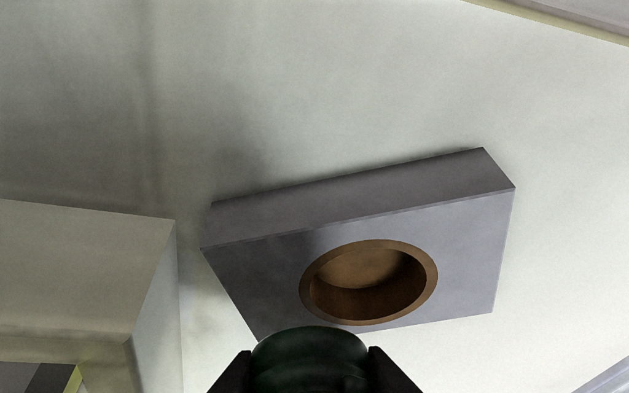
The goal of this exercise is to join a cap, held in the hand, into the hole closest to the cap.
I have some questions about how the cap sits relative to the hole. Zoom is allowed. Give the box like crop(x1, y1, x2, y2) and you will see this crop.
crop(140, 33, 500, 393)
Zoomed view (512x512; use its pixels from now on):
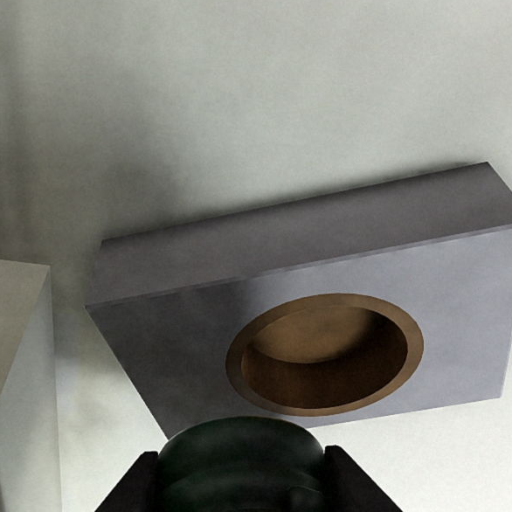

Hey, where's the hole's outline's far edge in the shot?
(324, 408)

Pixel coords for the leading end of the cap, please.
(240, 460)

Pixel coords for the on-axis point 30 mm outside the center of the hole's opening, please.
(353, 509)

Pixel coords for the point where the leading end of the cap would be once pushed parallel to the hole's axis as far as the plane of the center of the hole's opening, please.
(238, 399)

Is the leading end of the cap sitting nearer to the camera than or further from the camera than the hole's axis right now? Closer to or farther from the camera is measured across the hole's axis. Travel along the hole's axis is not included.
further

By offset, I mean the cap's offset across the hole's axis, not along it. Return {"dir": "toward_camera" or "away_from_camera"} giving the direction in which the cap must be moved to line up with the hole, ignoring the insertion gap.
{"dir": "toward_camera"}

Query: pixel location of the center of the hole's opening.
(324, 362)

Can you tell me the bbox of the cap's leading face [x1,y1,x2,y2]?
[156, 413, 323, 498]

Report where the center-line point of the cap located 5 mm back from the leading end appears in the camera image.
(241, 484)

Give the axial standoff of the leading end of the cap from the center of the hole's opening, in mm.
14.3 mm

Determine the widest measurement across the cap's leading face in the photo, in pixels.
167 px

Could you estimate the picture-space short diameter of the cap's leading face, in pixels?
83 px

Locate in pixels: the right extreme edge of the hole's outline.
(407, 353)
